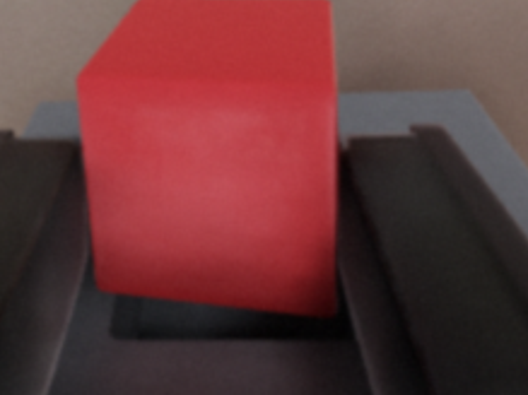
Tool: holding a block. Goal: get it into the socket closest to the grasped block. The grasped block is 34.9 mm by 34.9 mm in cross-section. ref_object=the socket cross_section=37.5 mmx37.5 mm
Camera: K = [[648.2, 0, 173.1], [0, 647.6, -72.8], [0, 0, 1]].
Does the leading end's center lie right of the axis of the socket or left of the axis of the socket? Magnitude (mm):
Left, 1.9 mm
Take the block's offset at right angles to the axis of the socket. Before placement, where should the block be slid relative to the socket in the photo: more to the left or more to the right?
It should be slid more to the right.
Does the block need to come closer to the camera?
Yes.
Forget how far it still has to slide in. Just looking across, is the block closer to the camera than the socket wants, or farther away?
farther away
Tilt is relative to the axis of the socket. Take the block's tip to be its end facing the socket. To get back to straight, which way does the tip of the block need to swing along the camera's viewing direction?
Away from the camera
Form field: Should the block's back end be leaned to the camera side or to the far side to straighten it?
The back end should be leaned 2° to the camera side.
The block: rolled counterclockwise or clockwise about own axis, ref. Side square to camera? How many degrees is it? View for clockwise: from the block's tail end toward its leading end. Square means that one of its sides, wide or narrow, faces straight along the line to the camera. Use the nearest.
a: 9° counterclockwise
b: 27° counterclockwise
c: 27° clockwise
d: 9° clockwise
d
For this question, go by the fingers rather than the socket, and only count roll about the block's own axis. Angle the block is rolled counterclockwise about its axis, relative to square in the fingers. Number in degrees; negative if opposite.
-8
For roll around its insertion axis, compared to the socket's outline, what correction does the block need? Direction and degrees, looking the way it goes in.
Counterclockwise 8°
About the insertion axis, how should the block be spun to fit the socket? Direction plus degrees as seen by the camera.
CCW 8°
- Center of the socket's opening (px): (239, 240)
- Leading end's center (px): (227, 227)
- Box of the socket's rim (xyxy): [107, 167, 385, 340]
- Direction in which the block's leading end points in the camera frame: [0.06, 0.98, 0.21]
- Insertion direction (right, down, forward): [0.07, 0.97, 0.25]
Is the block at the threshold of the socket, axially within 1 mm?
Yes
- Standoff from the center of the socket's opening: 0.8 mm
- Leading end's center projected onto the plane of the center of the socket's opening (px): (227, 231)
